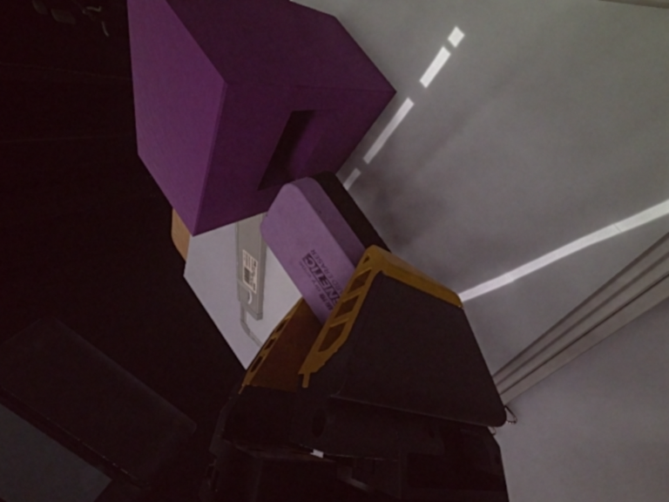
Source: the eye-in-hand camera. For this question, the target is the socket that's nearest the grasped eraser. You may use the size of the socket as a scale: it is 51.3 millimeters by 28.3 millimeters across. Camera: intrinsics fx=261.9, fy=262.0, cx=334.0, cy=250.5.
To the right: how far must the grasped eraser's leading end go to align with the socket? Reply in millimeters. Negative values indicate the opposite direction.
16
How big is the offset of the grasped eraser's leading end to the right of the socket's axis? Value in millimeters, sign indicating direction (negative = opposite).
-16
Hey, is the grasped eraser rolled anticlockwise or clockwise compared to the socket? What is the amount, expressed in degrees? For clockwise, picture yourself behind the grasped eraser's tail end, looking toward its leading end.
0°
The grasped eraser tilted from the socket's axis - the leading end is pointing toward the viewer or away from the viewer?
toward
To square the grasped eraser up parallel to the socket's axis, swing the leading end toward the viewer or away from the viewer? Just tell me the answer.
away
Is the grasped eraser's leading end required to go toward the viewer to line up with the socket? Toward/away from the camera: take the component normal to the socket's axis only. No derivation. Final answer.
yes
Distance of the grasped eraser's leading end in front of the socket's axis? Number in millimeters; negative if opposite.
-11
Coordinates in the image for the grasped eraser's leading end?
(288, 197)
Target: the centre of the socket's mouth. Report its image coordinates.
(294, 153)
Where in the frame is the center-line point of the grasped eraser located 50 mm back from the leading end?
(342, 272)
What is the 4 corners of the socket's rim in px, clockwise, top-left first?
(292, 110), (337, 109), (295, 180), (256, 191)
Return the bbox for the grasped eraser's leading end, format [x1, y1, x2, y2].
[259, 169, 320, 220]
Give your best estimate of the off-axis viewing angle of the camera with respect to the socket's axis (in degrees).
63°
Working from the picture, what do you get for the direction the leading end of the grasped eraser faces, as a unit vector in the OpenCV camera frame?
[-0.58, -0.81, 0.06]
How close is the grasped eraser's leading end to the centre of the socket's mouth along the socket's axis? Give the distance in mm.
12 mm
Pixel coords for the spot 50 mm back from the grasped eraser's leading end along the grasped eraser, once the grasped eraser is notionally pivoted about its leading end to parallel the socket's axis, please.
(342, 272)
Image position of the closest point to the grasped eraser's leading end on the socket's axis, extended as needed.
(308, 172)
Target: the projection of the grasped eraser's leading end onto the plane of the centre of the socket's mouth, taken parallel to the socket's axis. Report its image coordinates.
(276, 179)
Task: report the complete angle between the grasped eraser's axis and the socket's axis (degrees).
3°
